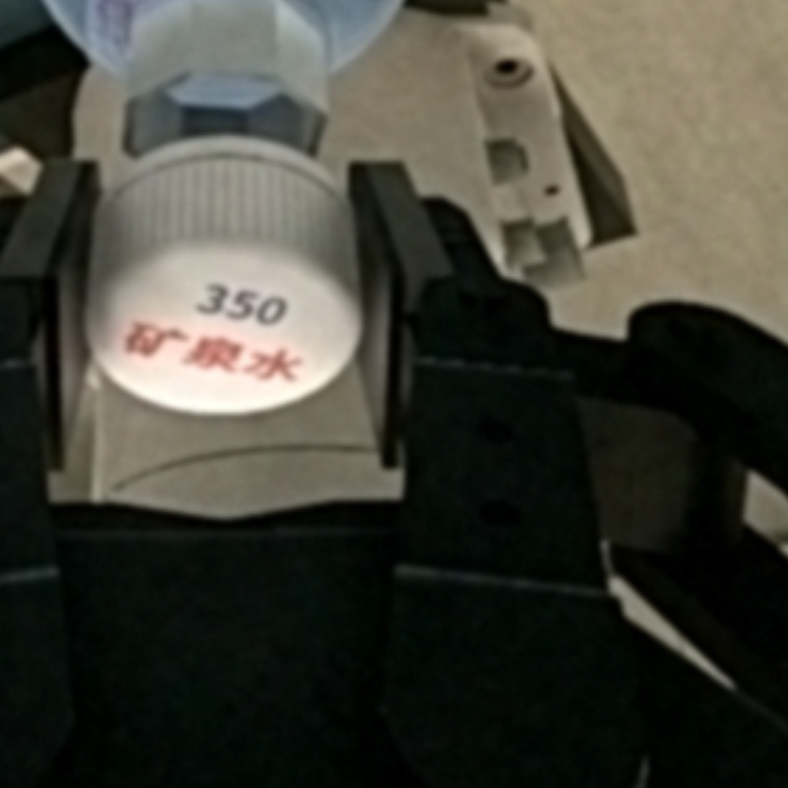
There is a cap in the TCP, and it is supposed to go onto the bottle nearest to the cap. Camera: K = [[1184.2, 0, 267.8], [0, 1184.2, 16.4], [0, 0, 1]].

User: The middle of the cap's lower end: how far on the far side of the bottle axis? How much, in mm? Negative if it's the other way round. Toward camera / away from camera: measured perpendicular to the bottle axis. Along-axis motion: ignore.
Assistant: 7

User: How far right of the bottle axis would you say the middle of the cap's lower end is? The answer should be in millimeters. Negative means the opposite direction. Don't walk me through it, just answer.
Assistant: 0

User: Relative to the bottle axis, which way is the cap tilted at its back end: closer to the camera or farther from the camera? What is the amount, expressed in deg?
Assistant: Closer, 10°

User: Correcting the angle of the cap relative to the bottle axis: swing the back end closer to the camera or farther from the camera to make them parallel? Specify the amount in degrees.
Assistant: Farther, 10°
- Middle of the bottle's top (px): (223, 133)
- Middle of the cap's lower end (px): (224, 227)
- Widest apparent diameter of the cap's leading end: 258 px
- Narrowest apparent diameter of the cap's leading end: 173 px
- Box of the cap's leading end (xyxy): [94, 134, 352, 308]
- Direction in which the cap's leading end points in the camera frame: [-0.03, -0.62, 0.78]
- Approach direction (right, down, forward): [-0.02, -0.75, 0.66]
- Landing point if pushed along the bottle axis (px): (224, 162)
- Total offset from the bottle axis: 7 mm
